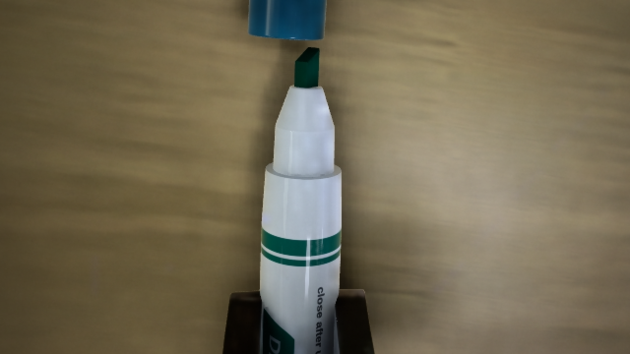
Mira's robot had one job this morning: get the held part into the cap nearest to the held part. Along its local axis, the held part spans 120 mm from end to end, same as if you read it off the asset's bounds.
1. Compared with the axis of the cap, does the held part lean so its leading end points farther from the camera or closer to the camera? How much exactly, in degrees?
0 degrees
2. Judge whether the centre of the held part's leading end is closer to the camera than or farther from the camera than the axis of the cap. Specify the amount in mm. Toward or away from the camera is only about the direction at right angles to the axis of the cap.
Can't tell exactly from this view: somewhere between 6.0 mm closer and 9.0 mm farther. I'd look again from closer, or from another side.
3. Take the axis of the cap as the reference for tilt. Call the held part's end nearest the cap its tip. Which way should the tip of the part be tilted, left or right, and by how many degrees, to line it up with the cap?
Right, 2 degrees
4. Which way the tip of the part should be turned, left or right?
It should be turned to the right.
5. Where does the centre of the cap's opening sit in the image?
[286, 37]
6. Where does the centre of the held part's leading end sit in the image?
[310, 47]
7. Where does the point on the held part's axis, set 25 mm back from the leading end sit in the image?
[305, 170]
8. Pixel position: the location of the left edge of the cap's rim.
[252, 34]
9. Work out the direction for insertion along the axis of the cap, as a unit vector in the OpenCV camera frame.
[0.07, -0.96, -0.28]
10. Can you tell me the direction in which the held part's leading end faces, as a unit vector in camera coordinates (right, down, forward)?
[0.04, -0.96, -0.28]
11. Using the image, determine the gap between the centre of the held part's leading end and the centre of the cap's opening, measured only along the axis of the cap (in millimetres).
1.8
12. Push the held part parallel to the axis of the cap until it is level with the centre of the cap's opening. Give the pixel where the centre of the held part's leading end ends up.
[310, 38]
